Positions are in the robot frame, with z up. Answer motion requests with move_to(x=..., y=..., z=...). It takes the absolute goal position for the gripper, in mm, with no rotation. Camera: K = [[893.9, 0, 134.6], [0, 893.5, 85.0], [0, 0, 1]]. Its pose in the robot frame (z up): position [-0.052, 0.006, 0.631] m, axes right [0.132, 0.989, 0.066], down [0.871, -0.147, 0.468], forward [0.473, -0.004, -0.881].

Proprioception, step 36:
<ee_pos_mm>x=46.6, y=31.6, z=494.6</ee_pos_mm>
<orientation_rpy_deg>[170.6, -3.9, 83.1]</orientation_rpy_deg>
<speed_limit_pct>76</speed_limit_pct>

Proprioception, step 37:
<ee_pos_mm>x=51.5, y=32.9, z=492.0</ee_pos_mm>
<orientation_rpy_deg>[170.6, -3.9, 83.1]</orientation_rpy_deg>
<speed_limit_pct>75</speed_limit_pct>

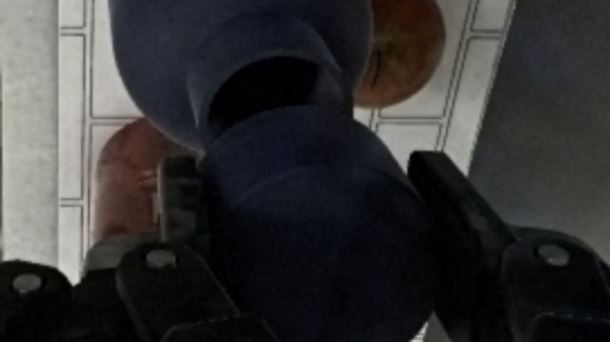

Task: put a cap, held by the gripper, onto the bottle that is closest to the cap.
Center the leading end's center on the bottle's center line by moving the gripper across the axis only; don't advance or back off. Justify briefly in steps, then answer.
Now at x=51.5, y=32.9, z=492.0
Move by x=1.1, y=3.5, z=0.0
x: 51.5 + 1.1 = 52.6
y: 32.9 + 3.5 = 36.4
z: 492.0 + 0.0 = 492.0
So: move_to(x=52.6, y=36.4, z=492.0)

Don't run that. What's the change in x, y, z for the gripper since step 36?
x=4.9, y=1.3, z=-2.6

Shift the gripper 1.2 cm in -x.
move_to(x=39.5, y=32.9, z=492.0)

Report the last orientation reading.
[170.6, -3.9, 83.1]
